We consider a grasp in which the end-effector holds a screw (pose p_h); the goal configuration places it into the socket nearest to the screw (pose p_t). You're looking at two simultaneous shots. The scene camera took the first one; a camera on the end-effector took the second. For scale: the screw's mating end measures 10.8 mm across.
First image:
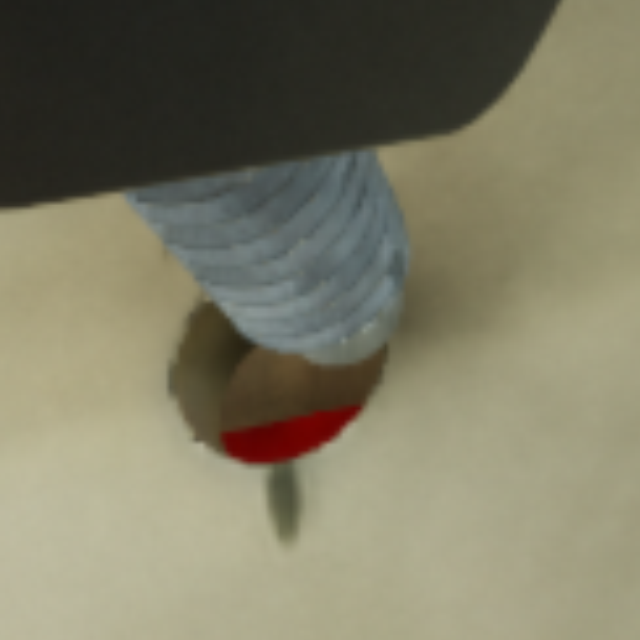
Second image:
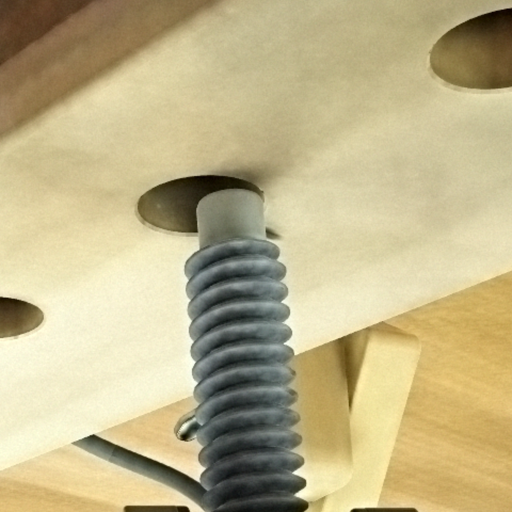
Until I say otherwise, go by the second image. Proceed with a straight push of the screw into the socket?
Not yet. Shift the screw 3.2 mm left and 4.5 mm to the far side. Then slide it straight in.
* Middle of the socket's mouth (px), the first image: (273, 360)
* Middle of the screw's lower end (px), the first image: (344, 315)
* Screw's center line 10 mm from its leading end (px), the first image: (304, 252)
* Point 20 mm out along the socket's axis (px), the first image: (164, 227)
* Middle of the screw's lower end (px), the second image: (229, 201)
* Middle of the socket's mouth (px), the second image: (200, 206)
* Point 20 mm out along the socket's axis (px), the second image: (208, 369)
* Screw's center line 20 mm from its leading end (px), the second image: (243, 369)
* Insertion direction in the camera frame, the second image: [0.00, -0.95, 0.31]
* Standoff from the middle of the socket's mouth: 1.9 mm
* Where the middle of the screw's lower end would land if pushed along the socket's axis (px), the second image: (228, 186)
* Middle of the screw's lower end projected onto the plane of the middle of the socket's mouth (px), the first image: (351, 326)
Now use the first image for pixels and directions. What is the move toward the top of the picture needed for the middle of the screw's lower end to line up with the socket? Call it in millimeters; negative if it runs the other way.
-1.3
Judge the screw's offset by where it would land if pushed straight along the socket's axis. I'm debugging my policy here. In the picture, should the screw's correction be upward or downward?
Downward
